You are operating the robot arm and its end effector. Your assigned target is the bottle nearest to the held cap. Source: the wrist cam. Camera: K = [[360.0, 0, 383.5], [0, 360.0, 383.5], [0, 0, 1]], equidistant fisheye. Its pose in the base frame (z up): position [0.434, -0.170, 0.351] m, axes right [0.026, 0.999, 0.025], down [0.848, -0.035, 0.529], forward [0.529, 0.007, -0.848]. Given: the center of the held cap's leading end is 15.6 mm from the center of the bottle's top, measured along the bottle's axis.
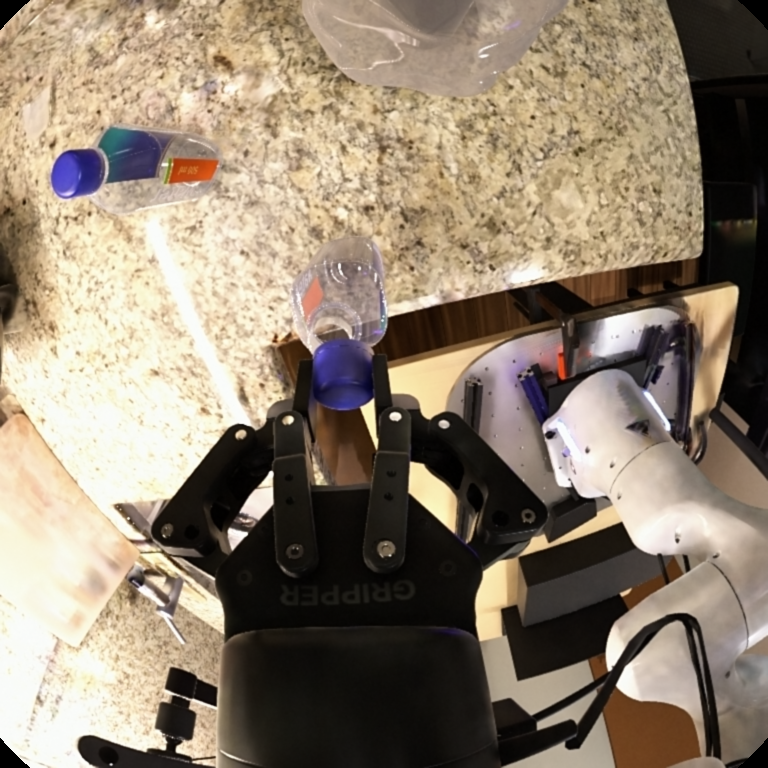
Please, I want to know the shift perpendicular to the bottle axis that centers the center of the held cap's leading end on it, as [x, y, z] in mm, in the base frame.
[-0.9, -8.2, 0.0]

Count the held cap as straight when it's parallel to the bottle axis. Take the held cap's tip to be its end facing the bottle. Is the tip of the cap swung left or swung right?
It's swung left.

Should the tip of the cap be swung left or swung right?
It should be swung right.

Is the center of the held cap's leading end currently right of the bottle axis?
yes

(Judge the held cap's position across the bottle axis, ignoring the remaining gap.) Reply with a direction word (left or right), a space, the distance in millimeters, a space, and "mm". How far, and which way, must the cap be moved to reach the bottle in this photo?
left 8 mm

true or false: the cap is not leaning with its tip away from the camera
true

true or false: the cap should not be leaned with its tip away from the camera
false

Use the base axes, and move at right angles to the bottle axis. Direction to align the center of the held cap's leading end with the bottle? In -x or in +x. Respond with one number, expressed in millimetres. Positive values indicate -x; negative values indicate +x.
1

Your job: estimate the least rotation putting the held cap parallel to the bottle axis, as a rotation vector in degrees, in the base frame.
[3, -29, 0]

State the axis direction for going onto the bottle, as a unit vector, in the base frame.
[0.00, 0.00, -1.00]

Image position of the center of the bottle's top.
[330, 342]

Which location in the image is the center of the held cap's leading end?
[343, 356]

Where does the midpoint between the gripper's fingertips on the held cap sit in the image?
[344, 371]

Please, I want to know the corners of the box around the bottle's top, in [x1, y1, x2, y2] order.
[307, 320, 353, 362]

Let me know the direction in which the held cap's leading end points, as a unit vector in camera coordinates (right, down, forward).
[-0.08, -0.87, 0.49]

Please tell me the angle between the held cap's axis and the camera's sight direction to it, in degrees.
56 deg

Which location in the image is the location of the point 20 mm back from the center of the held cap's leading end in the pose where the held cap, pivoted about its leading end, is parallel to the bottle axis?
[340, 377]

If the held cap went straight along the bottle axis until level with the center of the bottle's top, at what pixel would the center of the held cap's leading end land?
[345, 343]
